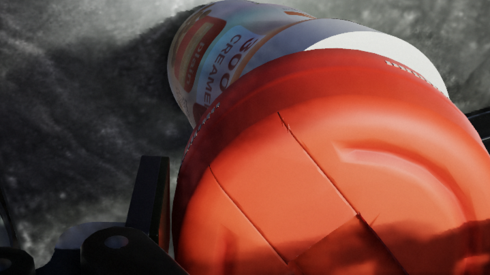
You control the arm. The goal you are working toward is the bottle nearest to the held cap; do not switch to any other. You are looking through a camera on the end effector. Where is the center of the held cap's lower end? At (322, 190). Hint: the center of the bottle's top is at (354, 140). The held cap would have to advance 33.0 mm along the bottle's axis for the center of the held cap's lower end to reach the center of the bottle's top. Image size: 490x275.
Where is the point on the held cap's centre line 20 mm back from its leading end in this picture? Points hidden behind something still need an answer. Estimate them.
(336, 234)
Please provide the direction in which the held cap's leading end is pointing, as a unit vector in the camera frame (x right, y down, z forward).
[-0.01, -0.33, 0.94]
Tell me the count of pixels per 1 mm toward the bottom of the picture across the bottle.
3.2
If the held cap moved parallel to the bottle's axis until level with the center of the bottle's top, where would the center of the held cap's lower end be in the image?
(280, 154)
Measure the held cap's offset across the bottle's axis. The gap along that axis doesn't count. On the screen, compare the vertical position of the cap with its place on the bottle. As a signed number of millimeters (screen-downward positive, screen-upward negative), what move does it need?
-3 mm
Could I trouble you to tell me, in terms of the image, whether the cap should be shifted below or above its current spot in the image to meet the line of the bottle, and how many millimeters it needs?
Above, 3 mm
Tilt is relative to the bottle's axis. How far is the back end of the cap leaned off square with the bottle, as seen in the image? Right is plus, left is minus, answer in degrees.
-12.4°
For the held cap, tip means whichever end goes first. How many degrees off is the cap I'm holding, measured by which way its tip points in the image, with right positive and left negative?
12.4°
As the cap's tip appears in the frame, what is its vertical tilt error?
Tip tilted up
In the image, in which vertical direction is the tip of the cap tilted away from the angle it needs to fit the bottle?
Up
